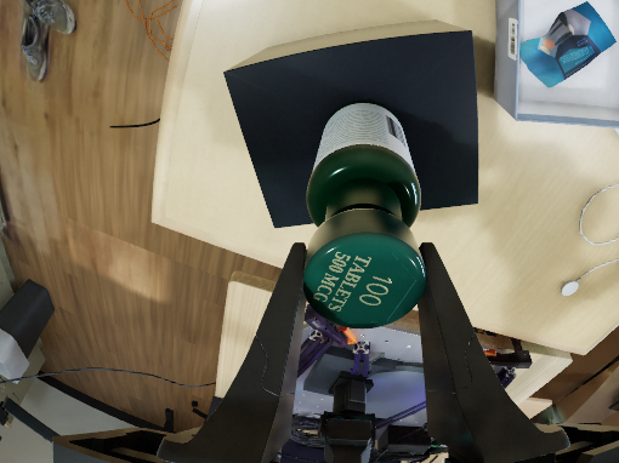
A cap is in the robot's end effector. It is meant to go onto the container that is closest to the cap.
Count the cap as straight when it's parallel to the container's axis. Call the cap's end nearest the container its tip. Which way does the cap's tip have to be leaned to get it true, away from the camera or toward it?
Toward

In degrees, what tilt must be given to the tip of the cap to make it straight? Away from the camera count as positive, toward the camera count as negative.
-4.8°
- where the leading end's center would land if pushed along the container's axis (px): (362, 238)
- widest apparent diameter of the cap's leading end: 110 px
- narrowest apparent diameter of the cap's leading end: 90 px
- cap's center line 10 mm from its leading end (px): (364, 274)

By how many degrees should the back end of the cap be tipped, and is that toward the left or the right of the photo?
3.3°, toward the left.

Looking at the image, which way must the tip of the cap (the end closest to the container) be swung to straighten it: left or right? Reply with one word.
right
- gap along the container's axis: 10 mm
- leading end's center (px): (362, 256)
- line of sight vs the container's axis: 37.4°
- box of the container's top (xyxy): [322, 203, 404, 268]
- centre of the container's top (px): (363, 238)
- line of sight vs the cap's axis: 35.7°
